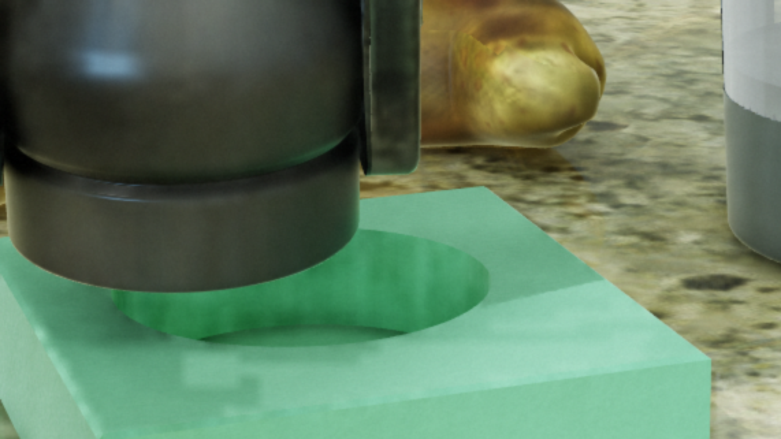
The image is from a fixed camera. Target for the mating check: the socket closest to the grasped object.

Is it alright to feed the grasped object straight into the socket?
No. Tilt the grasped object's rear end 5.0° away from the camera, pivoting on its bottom. Move the grasped object 15.6 mm right and 9.0 mm away from the camera. Then push it straight in.

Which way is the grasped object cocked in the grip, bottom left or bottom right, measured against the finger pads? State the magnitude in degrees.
right, 0.3°
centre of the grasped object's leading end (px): [185, 225]
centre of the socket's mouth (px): [301, 282]
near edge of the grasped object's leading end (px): [184, 295]
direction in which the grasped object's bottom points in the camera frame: [-0.01, 0.92, 0.40]
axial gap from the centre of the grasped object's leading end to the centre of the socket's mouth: 11.7 mm
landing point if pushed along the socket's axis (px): [189, 307]
